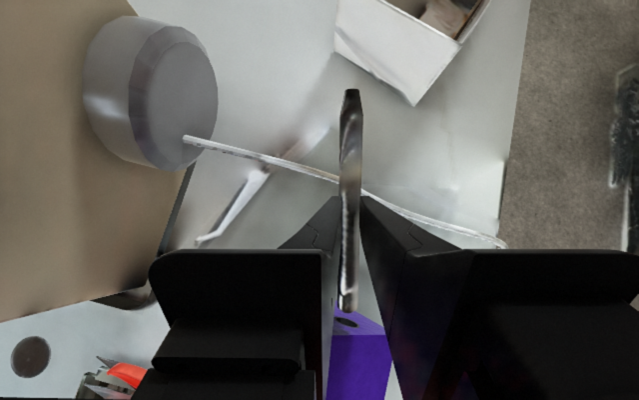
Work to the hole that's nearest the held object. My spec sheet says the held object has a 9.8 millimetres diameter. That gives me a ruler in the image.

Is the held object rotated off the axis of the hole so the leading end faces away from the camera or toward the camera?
away
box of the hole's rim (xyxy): [336, 317, 357, 326]
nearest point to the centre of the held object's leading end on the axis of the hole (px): (350, 308)
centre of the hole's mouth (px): (346, 322)
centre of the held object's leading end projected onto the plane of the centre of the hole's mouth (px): (343, 324)
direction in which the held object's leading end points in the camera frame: [0.00, 0.99, 0.16]
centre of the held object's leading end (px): (347, 309)
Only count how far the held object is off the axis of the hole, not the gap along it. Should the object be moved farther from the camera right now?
Yes
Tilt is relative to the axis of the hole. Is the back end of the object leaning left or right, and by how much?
Left, 11°
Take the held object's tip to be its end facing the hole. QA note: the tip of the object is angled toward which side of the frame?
Right
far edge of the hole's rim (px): (347, 319)
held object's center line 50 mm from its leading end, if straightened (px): (371, 211)
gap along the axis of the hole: 6.9 mm
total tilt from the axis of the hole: 24 degrees
